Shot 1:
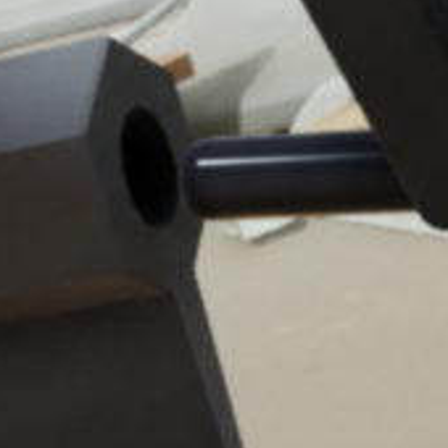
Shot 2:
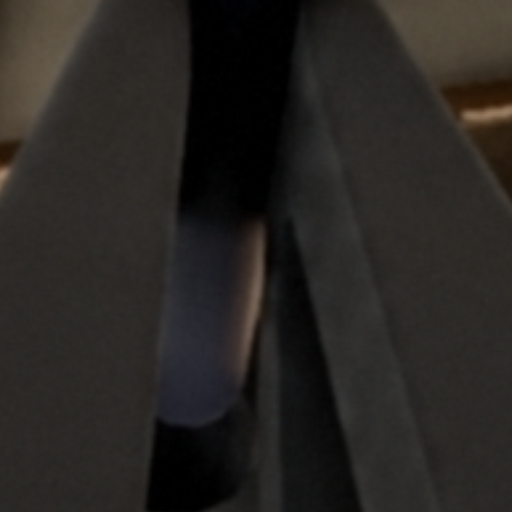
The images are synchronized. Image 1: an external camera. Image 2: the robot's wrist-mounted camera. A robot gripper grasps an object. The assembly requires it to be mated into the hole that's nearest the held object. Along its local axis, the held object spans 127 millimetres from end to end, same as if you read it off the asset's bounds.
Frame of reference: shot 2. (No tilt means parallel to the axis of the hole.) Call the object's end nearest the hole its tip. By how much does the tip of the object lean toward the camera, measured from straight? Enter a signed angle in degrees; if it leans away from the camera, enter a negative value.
8°

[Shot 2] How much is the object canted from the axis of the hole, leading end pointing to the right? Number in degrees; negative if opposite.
0

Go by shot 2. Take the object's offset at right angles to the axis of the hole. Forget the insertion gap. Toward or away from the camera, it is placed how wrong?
Too far away from the camera

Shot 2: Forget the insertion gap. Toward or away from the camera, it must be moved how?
Toward the camera

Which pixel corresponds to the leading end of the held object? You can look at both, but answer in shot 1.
(190, 180)

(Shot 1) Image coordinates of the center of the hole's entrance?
(149, 168)

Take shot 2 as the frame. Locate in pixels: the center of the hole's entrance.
(174, 437)

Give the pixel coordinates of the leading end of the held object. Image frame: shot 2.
(184, 389)

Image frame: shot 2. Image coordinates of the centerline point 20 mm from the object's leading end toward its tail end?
(211, 199)

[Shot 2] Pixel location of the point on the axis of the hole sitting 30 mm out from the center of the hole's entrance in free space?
(203, 209)

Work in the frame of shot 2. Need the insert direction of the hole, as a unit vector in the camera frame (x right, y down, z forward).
[-0.03, 0.49, 0.87]

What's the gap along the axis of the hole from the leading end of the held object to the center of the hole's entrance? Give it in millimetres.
3.7 mm

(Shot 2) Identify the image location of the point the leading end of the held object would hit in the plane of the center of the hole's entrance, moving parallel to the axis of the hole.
(181, 413)

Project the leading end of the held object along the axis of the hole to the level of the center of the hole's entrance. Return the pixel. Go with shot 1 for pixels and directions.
(154, 188)
